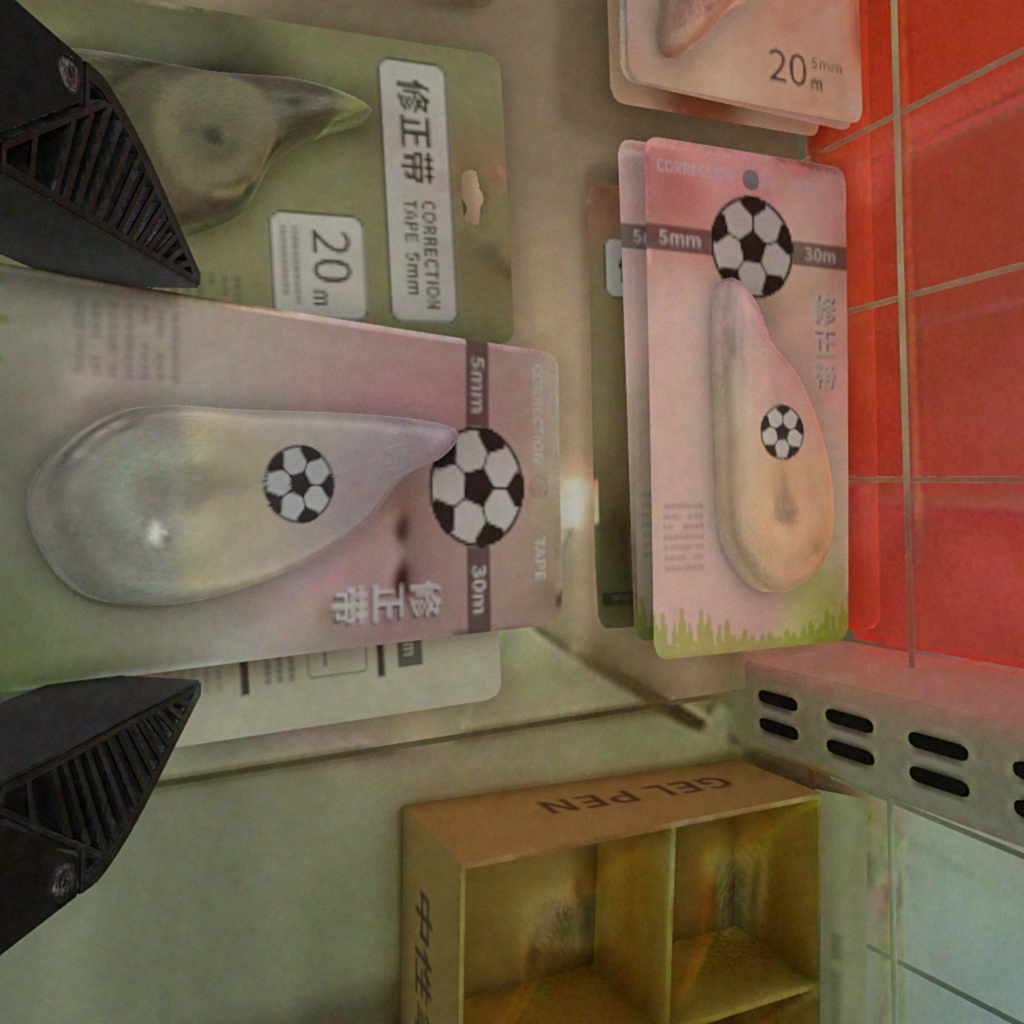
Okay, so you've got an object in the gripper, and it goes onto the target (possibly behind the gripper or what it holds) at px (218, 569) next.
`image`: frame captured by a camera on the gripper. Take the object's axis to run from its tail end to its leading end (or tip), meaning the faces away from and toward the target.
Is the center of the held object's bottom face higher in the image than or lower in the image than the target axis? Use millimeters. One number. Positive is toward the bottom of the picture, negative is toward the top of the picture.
-22.0

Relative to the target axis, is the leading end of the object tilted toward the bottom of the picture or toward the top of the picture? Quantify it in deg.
1 degree up

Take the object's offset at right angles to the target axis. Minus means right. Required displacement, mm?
17.6 mm

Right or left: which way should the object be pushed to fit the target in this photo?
It should be pushed to the left.

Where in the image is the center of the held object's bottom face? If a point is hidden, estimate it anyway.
(312, 484)

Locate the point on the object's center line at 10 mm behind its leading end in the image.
(334, 484)

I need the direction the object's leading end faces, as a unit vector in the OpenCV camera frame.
[-0.67, -0.02, 0.74]

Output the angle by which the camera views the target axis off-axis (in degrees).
7

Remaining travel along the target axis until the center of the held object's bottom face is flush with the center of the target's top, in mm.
Unclear when looking along the axis: roughly 24 to 50 mm. A look from the side would help.

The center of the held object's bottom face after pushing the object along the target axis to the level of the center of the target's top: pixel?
(285, 487)

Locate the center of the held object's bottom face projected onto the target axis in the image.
(235, 579)

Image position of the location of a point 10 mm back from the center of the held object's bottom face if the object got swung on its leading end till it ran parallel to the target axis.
(321, 483)

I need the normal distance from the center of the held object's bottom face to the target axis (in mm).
28.1
